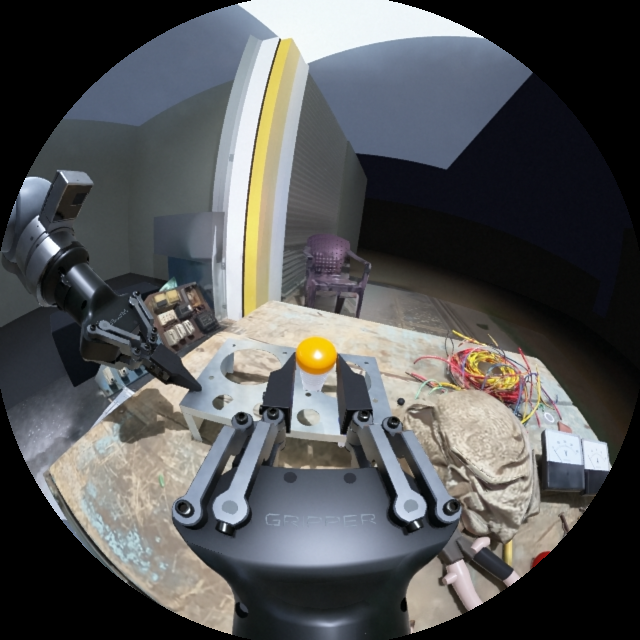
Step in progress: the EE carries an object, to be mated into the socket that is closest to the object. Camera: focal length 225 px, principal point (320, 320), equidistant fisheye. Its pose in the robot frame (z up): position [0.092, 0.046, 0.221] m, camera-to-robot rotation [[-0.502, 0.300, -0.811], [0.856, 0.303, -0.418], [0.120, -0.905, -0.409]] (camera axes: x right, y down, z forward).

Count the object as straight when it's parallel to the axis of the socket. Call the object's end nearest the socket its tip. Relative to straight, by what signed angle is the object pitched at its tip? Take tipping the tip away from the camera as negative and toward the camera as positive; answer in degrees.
-20°

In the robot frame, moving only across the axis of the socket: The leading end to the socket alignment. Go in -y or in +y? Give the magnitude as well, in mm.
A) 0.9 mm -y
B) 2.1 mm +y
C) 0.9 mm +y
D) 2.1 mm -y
B

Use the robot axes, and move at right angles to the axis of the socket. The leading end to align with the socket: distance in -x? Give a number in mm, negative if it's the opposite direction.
-3.4

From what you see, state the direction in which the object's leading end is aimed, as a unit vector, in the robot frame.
[-0.31, -0.15, -0.94]

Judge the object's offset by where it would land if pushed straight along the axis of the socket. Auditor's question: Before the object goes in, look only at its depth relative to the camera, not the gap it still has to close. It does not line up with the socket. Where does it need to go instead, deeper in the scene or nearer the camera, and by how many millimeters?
Nearer the camera, 4.0 mm

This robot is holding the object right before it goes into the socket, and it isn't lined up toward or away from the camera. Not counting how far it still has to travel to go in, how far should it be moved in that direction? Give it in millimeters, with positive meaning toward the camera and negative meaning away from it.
+4.0 mm

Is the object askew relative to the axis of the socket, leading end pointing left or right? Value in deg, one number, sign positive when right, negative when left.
0
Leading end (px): (312, 386)
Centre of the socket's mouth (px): (308, 417)
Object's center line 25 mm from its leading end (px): (314, 370)
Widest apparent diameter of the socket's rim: 24 px
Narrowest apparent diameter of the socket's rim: 17 px
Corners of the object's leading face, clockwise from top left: (304, 379), (320, 380), (320, 392), (303, 391)
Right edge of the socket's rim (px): (320, 418)
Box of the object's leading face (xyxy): [303, 379, 320, 392]
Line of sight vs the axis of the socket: 41°
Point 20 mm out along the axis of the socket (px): (310, 402)
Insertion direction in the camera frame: [-0.12, 0.90, 0.41]
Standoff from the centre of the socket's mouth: 35.1 mm
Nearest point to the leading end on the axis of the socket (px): (312, 389)
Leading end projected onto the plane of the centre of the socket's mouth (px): (308, 413)
